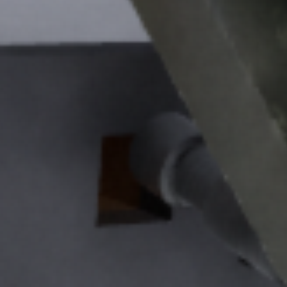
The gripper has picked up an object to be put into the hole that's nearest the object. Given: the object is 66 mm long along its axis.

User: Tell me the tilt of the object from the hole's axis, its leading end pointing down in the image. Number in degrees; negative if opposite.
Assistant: -11

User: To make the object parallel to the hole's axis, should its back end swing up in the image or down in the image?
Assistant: Up

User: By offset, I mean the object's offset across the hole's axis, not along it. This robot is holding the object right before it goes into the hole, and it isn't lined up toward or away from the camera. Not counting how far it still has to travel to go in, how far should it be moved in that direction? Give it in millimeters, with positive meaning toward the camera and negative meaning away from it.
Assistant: -1.7 mm

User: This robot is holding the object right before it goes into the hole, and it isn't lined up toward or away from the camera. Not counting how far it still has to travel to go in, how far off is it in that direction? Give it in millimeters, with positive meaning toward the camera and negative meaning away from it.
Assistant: +1.7 mm

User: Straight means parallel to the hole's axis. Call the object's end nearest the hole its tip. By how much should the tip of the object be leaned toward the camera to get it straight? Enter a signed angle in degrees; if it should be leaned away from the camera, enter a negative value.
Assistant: -5°

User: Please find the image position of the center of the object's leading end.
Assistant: (158, 147)

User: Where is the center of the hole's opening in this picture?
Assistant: (137, 179)

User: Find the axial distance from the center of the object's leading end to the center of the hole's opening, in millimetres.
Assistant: 3.7 mm

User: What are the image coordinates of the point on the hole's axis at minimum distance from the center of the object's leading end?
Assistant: (158, 186)

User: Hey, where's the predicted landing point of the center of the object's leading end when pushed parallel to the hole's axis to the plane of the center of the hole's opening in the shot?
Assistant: (137, 139)

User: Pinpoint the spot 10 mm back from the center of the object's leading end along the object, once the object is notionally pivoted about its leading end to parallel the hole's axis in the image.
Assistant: (216, 167)
